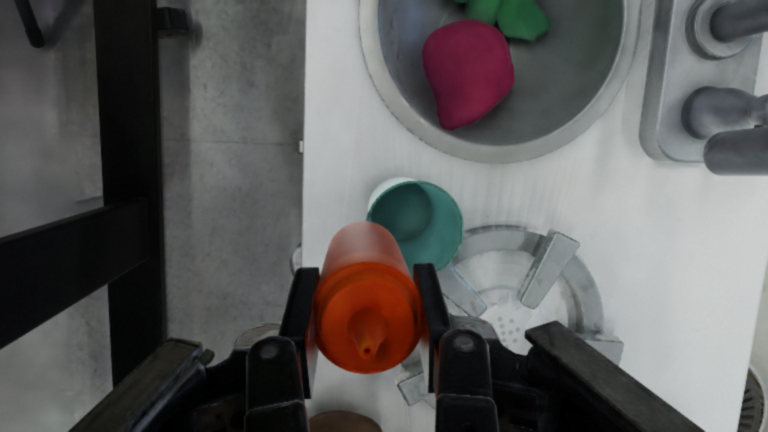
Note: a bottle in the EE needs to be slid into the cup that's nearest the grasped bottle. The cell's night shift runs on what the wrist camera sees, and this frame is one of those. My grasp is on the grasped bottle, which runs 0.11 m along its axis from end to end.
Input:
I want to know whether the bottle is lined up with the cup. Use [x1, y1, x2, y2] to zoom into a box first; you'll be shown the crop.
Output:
[210, 72, 570, 432]
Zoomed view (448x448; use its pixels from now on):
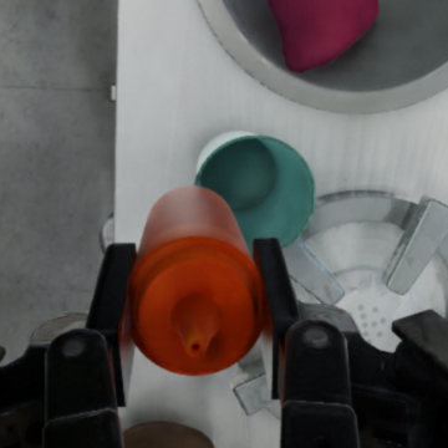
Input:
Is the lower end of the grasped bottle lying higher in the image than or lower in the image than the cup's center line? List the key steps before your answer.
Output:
Leading end at (191, 229), cup at (254, 197)
Gap along the axis ≈ 1.9 mm
Pushed straight in, it lands at (190, 227)
Its miss has a component of 29.6 px toward the bottom of the picture
Scale that way ≈ 2.58 px/mm
Offset = 29.6 / 2.58 = 11.5 mm
Final answer: Lower
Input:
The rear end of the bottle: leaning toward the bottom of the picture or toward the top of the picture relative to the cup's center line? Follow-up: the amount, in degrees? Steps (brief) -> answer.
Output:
Leading end at (191, 229)
50 mm back along its center line: (193, 267)
If it were straight, that would be at (195, 270)
The difference has a component of 3.6 px toward the top of the picture
At about 3.26 px/mm, that's 3.6 / 3.26 = 1.1 mm
Its rear end leans asin(1.1 / 50) = 1° that way, so its leading end points toward the bottom of the picture
Final answer: Up, 1 degree
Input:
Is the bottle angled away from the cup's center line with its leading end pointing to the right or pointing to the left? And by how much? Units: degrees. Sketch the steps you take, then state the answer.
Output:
Leading end at (191, 229)
50 mm back along its center line: (193, 267)
If it were straight, that would be at (195, 270)
The difference has a component of 2.3 px to the left
At about 3.39 px/mm, that's 2.3 / 3.39 = 0.7 mm
Its rear end leans asin(0.7 / 50) = 1° that way, so its leading end points to the right
Final answer: Right, 1 degree
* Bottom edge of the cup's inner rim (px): (254, 254)
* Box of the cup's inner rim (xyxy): [196, 138, 313, 254]
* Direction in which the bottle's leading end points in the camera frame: [-0.06, -0.14, 0.99]
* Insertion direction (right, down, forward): [-0.07, -0.16, 0.98]
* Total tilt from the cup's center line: 1 degree
